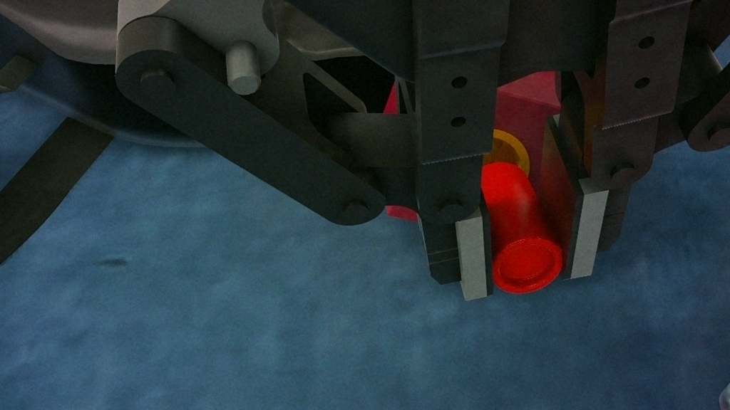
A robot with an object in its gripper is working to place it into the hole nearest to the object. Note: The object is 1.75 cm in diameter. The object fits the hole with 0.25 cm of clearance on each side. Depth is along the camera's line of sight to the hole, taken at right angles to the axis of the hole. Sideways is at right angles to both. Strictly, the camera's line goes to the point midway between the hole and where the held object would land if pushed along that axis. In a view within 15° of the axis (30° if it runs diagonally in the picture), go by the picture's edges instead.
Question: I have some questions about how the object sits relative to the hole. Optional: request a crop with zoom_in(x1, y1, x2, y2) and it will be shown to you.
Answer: zoom_in(320, 90, 550, 320)
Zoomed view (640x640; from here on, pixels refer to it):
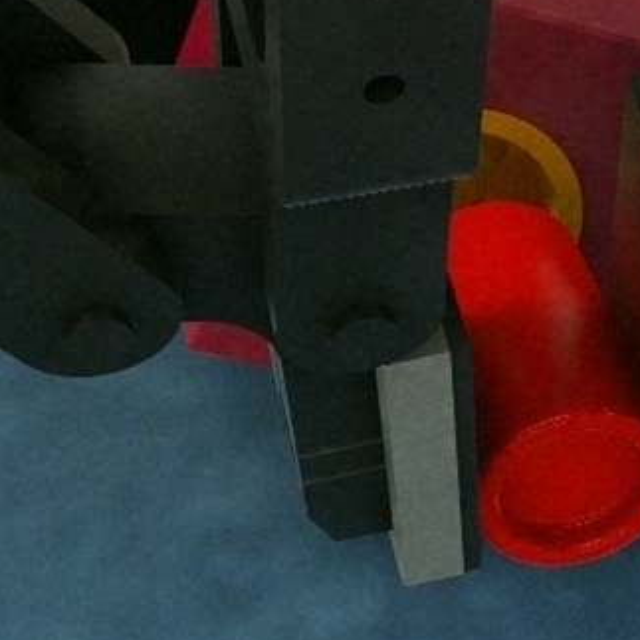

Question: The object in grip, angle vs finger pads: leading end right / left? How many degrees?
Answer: 0°

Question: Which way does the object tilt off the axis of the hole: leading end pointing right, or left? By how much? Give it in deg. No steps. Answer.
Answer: 2° right

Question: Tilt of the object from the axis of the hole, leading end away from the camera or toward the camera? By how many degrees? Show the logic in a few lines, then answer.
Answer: Leading end at (486, 274)
30 mm back along its center line: (572, 485)
If it were straight, that would be at (575, 463)
The difference has a component of 19.6 px away from the camera
At about 9.16 px/mm, that's 19.6 / 9.16 = 2.1 mm
Its rear end leans asin(2.1 / 30) = 4° that way, so its leading end points toward the camera
Answer: 4° toward
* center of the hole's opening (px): (445, 232)
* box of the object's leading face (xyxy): [396, 198, 577, 347]
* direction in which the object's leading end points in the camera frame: [-0.11, -0.61, 0.79]
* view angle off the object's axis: 39°
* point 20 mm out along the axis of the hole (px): (496, 345)
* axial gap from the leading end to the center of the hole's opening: 9.0 mm
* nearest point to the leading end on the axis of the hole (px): (467, 281)
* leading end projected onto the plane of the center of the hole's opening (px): (464, 226)
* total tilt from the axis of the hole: 4°
